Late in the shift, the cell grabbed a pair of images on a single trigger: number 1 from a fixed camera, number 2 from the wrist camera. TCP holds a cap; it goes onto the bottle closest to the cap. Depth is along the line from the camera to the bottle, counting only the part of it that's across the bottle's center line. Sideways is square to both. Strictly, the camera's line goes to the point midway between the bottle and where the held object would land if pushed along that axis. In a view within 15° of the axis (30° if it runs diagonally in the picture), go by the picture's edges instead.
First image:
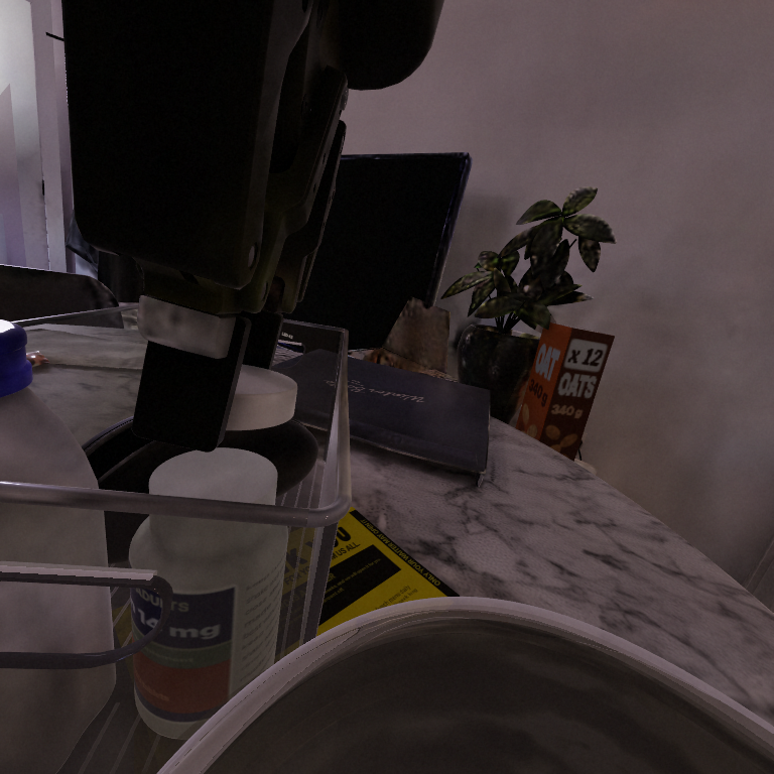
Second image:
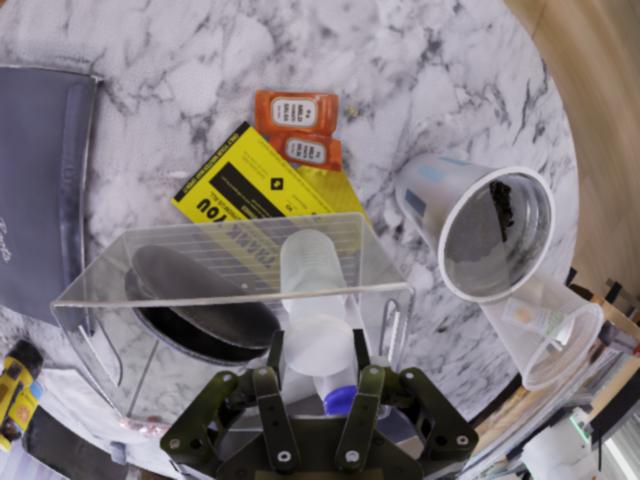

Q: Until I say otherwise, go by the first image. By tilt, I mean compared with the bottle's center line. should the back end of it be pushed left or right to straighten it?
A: left
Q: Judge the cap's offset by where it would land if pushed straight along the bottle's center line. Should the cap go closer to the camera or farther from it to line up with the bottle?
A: Closer
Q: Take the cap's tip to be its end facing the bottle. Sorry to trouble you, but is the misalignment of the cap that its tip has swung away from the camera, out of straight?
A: No
